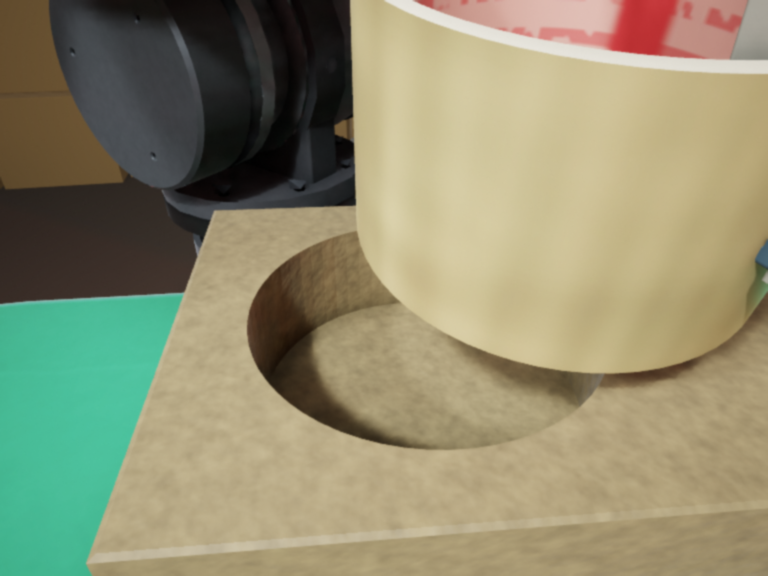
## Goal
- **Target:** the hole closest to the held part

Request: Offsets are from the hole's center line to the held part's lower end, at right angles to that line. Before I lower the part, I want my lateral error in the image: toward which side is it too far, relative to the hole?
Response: The right.

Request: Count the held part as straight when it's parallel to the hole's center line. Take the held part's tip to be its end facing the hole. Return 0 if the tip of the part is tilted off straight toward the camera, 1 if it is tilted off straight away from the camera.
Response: 1

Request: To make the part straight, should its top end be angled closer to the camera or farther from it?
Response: It should be angled farther from the camera.

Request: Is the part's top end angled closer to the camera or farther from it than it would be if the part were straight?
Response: It's angled closer to the camera.

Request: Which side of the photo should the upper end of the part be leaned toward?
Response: The left.

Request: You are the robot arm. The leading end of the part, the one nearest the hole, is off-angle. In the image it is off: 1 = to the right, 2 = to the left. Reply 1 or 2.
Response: 2

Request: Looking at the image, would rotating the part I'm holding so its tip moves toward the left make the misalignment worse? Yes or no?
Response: Yes
